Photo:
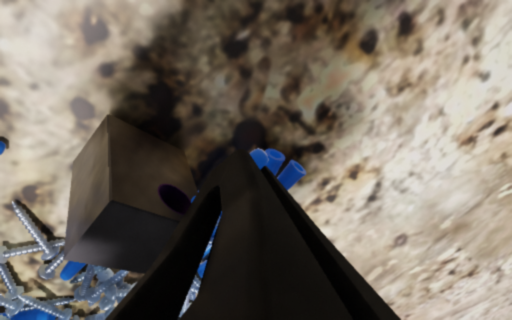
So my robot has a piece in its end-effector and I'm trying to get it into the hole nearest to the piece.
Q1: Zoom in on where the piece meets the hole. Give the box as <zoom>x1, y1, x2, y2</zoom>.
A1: <zoom>120, 110, 300, 290</zoom>
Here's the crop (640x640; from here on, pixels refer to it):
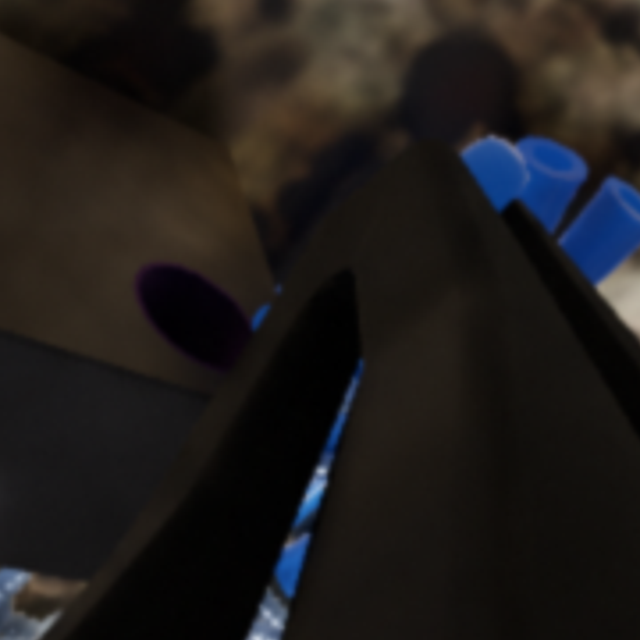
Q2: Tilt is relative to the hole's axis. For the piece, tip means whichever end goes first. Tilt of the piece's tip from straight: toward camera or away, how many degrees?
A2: Away, 3°
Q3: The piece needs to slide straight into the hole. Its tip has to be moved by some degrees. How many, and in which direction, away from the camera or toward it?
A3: 3 degrees, toward the camera.
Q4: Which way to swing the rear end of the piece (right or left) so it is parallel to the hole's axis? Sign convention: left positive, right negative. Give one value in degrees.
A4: 5
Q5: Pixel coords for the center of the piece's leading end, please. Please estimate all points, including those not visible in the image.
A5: [292, 350]
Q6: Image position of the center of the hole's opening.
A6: [199, 316]
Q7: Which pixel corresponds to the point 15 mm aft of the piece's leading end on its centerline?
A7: [406, 248]
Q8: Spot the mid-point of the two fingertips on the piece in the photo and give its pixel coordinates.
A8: [423, 211]
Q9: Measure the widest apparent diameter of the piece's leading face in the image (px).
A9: 103
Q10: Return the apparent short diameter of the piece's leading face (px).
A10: 53
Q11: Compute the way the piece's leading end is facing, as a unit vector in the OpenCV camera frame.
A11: [-0.71, 0.63, 0.30]
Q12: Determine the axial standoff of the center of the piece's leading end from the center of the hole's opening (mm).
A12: 3.0
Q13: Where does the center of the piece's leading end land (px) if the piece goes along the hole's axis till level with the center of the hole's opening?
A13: [272, 371]
